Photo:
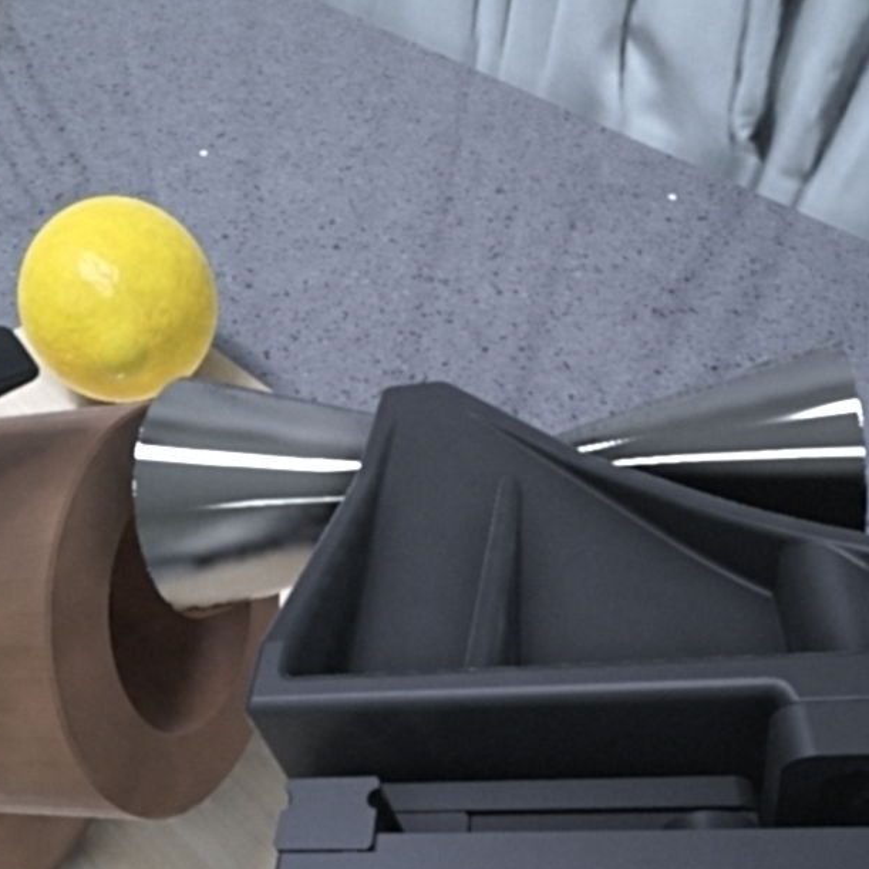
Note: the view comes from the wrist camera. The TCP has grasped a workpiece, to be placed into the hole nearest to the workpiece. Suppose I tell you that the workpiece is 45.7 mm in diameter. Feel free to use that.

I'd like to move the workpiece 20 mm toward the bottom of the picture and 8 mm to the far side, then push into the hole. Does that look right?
Not yet. Swing the workpiece's back end 4° to the near side, pivoting on its leading end. Then make that move, and guide it straight in.
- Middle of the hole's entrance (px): [189, 601]
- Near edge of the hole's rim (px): [108, 613]
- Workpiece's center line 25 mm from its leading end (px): [320, 488]
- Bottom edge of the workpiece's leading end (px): [199, 617]
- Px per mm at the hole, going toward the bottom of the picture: 5.1
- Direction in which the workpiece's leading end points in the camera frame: [-0.97, 0.07, 0.22]
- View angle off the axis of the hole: 58°
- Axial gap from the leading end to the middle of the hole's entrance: 7 mm
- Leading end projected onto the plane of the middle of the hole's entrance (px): [164, 498]
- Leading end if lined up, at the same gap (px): [221, 600]
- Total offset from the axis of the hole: 22 mm
